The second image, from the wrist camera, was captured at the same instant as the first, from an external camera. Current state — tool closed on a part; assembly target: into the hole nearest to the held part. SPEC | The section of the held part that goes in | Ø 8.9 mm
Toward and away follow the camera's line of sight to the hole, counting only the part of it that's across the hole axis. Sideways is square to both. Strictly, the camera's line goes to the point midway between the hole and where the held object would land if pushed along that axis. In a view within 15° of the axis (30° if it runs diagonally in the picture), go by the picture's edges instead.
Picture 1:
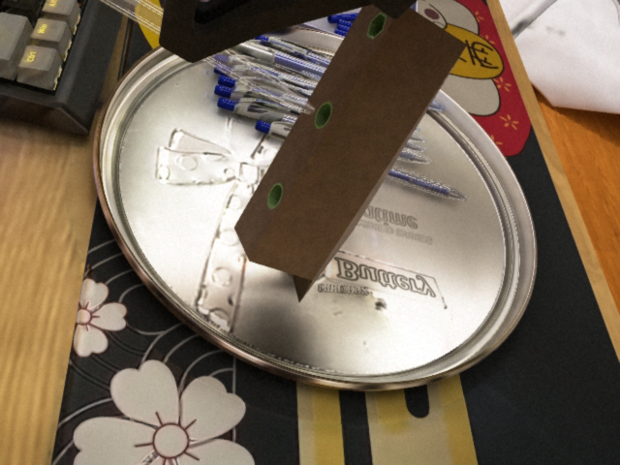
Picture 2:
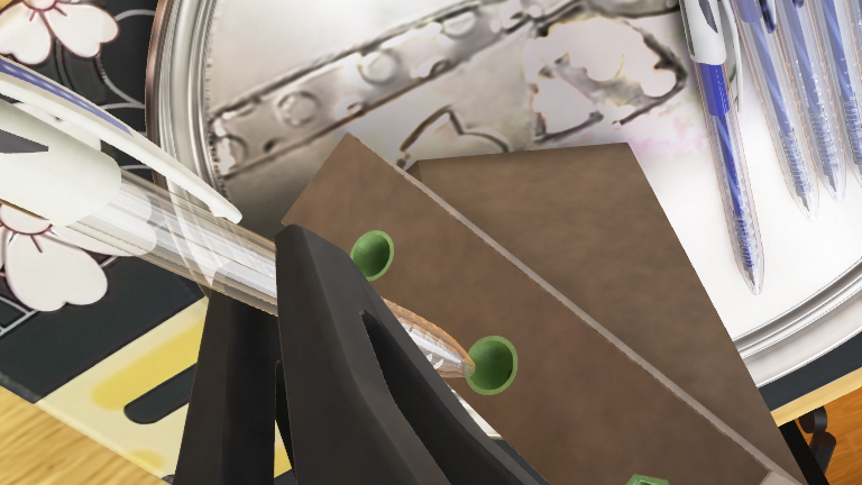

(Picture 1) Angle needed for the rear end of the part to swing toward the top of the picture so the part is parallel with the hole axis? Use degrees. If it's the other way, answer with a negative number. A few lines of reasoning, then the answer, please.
Leading end at x=312, y=111
50 mm back along its center line: x=208, y=50
If it were straight, that would be at x=205, y=60
The difference has a component of 10.5 px toward the top of the picture
At about 2.74 px/mm, that's 10.5 / 2.74 = 3.8 mm
Its rear end leans asin(3.8 / 50) = 4° that way, so its leading end points toward the bottom of the picture
Answer: -4
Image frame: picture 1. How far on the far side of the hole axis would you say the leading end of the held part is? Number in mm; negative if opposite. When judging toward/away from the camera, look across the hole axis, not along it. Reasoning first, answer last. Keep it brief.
Picture 1: leading end at x=312, y=111, hole at x=323, y=115
Picture 2: leading end at x=467, y=367, hole at x=490, y=365
Let g be the gap along the axis, d the offset away from picture 1's camera, and s the offset downward in picture 1
s ≈ 0.4 mm
In picture 1 it looks 4.8 mm out along the axis: 0.87 g + 0.49 d = 4.8
In picture 2 it looks 2.4 mm across the axis (down is positive): -1.0 d - 0.06 s = 2.4
Solving: g = 6.9 mm, d = -2.4 mm
Answer: -2.4
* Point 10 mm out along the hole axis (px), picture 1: x=304, y=106
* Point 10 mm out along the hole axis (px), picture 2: x=466, y=354
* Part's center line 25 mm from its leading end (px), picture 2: x=407, y=340
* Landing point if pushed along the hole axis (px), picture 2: x=483, y=375
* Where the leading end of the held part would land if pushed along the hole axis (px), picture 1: x=325, y=117
